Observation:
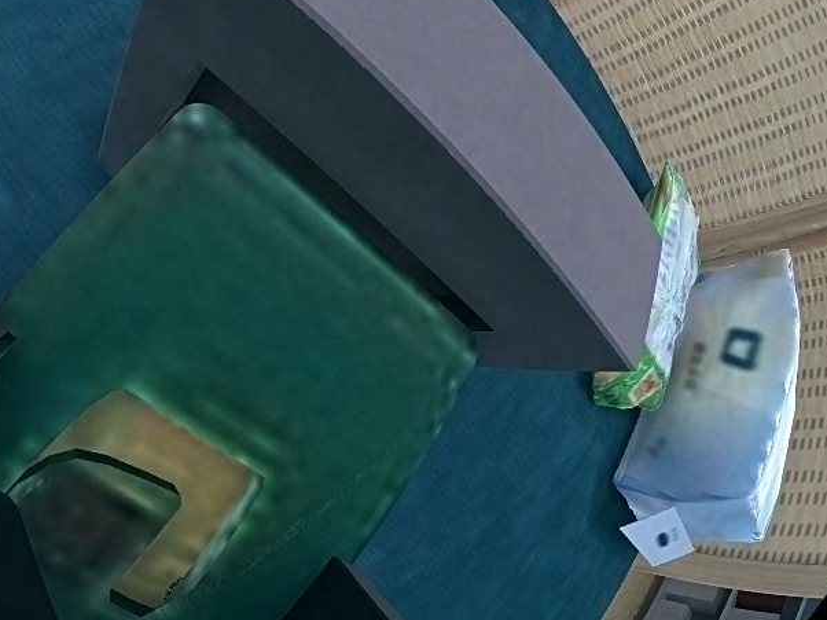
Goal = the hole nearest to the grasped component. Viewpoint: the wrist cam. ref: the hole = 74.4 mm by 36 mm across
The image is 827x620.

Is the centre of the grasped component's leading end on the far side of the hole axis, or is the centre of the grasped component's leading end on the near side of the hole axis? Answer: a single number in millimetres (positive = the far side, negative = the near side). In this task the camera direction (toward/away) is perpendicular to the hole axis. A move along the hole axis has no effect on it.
+1.7
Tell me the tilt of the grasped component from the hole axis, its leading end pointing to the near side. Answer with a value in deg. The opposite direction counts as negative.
0
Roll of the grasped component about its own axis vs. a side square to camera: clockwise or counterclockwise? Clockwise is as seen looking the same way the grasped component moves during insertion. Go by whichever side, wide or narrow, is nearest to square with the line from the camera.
clockwise
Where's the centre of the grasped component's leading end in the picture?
x=315, y=245
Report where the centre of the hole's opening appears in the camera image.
x=317, y=228
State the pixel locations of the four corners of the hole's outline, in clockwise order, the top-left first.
x=197, y=59, x=494, y=331, x=387, y=329, x=155, y=133
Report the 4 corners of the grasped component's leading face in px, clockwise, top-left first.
x=204, y=97, x=480, y=339, x=383, y=336, x=165, y=157
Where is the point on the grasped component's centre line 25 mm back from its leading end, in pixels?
x=245, y=351
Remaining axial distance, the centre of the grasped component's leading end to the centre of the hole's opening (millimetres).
2.5 mm
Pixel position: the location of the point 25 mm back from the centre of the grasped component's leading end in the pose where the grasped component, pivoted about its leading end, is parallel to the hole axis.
x=245, y=350
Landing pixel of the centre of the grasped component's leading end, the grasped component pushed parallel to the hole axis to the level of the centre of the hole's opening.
x=322, y=235
